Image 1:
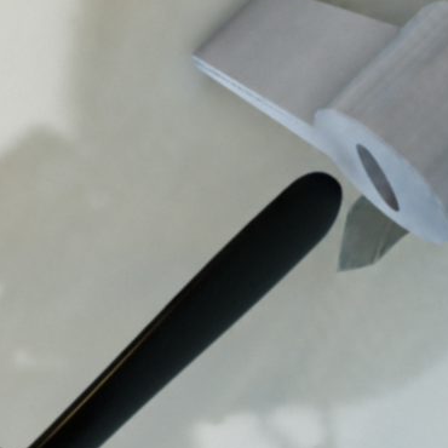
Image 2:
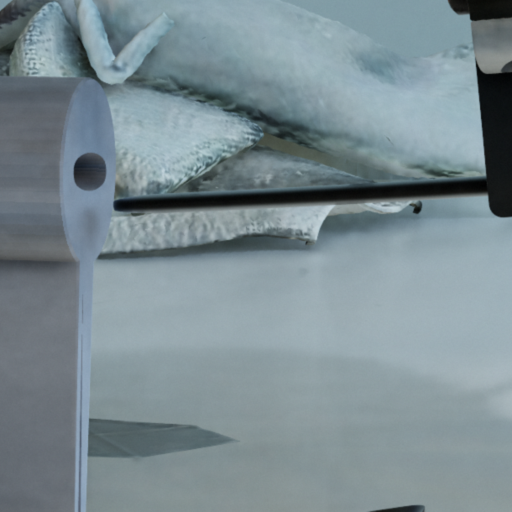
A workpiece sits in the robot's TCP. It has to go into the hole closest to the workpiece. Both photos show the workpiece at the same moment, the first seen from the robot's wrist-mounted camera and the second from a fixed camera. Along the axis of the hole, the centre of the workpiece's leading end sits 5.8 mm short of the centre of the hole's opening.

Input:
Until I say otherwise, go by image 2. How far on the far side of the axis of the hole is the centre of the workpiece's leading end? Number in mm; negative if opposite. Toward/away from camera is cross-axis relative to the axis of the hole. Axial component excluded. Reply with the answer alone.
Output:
-0.1

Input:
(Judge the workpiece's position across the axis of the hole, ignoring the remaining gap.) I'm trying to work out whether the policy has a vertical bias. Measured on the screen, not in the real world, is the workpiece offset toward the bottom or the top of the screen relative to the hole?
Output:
Bottom

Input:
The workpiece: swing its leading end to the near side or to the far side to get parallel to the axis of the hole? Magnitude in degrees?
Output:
near side, 8 degrees

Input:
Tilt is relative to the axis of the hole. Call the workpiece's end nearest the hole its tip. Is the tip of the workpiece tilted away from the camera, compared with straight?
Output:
Yes

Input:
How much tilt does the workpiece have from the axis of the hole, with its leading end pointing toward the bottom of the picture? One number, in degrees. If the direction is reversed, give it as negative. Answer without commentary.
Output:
5

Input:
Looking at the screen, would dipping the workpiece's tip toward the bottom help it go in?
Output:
No
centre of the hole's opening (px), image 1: (378, 179)
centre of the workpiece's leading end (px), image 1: (337, 184)
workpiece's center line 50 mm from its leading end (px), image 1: (160, 354)
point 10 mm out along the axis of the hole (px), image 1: (344, 213)
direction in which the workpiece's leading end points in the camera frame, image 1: [0.71, -0.67, 0.24]
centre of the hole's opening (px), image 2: (90, 171)
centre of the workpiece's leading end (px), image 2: (117, 205)
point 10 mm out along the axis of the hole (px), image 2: (138, 172)
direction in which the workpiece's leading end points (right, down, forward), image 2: [-0.94, 0.06, 0.35]
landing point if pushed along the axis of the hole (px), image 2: (89, 204)
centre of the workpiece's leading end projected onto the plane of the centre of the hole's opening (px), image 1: (356, 165)
